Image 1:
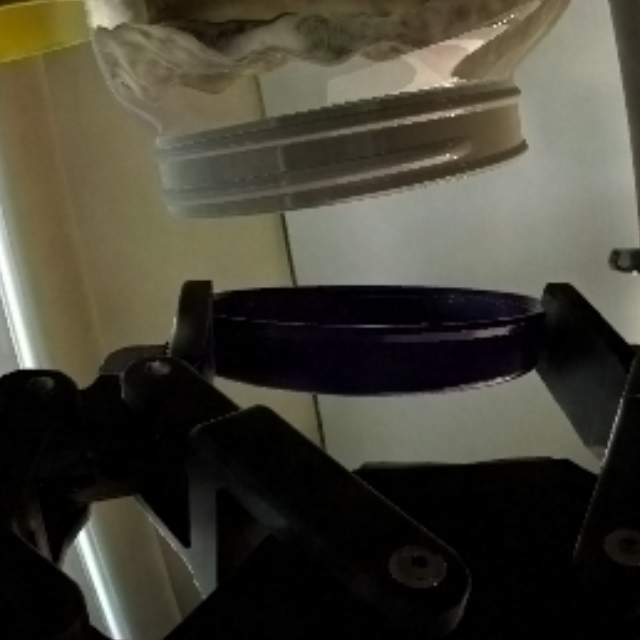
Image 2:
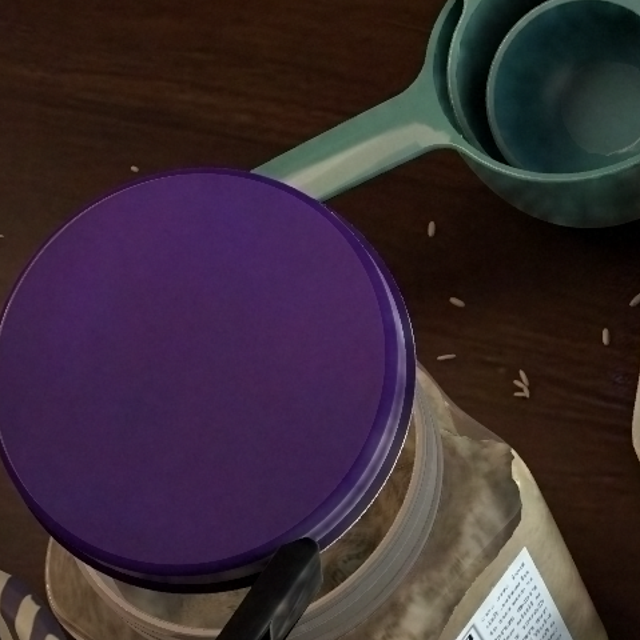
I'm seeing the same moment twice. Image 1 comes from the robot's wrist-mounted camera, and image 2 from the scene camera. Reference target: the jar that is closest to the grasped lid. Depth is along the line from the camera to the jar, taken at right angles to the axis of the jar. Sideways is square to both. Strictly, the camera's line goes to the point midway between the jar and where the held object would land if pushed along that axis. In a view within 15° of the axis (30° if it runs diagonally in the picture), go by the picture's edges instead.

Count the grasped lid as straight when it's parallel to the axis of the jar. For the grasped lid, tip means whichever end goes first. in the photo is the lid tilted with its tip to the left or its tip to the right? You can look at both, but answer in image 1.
right
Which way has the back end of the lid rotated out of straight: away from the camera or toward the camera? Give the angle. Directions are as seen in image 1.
Toward the camera, 10°
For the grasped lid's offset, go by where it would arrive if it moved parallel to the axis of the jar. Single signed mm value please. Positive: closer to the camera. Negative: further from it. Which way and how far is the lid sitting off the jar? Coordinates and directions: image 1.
-4.3
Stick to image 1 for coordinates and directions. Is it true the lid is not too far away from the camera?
No
